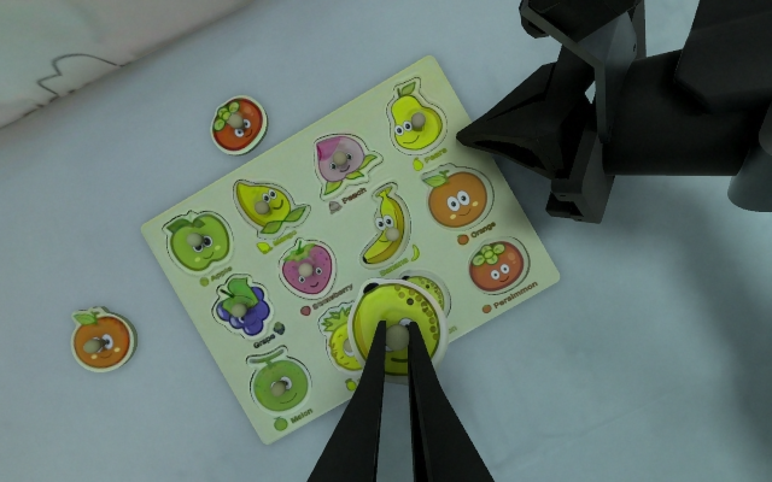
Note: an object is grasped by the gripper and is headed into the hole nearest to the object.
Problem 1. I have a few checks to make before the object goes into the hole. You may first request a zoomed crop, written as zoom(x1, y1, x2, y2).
zoom(280, 170, 500, 390)
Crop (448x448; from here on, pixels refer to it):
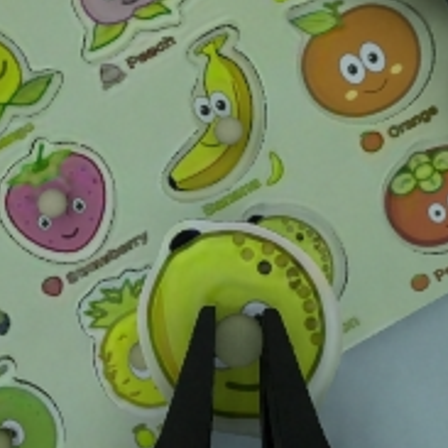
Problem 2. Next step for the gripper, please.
Swing the object's tail end 4.3 degrees toward the bottom of the picture, pivoting on its leading end. Move the object 22.6 mm to the right and 7.9 mm toward the bottom of the picture. Then slide it straight in.
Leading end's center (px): (238, 324)
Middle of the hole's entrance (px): (286, 267)
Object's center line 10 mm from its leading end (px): (239, 335)
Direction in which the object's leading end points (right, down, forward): [0.02, 0.07, 1.00]
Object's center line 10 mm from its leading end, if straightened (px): (239, 339)
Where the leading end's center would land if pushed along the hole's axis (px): (233, 248)
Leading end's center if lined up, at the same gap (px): (328, 356)
